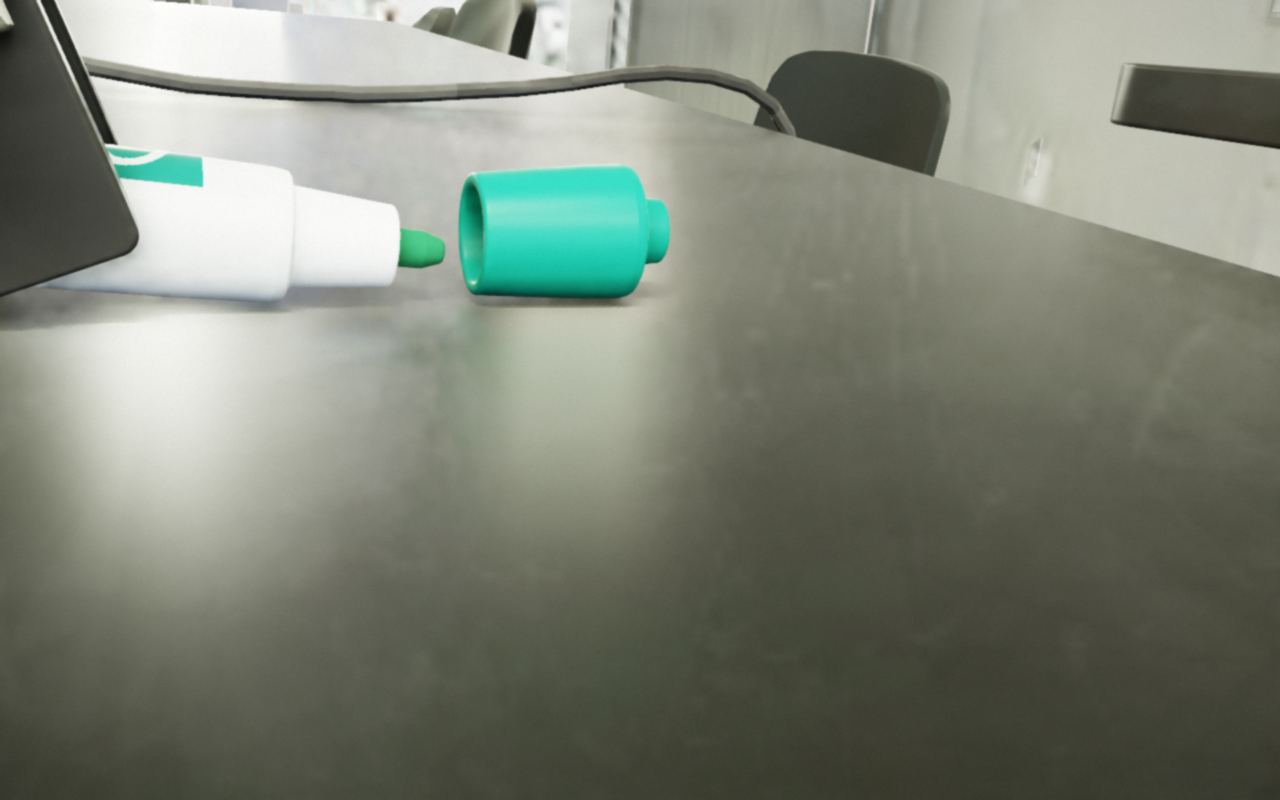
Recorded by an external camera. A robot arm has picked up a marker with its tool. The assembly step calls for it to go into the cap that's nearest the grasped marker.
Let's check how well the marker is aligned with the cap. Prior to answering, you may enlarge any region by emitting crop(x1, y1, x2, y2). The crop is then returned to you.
crop(100, 40, 590, 530)
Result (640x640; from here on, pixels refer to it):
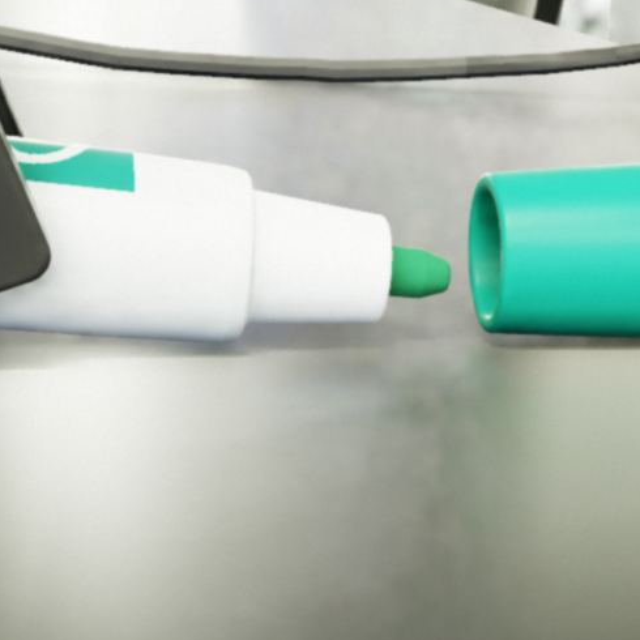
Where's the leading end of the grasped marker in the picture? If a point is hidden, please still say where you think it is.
(448, 276)
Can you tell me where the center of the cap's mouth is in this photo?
(485, 253)
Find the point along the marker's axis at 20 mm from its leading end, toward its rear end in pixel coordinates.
(251, 257)
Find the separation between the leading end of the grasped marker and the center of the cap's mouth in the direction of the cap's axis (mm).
4
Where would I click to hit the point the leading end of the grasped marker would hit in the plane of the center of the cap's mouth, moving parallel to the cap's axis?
(485, 276)
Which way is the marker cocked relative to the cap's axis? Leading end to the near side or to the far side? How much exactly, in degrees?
1° to the far side
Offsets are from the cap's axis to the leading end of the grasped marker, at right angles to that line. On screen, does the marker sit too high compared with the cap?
No
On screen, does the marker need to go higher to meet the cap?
Yes
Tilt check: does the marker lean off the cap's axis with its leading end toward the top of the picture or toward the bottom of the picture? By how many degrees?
5° down
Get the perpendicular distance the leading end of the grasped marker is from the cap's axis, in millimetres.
2
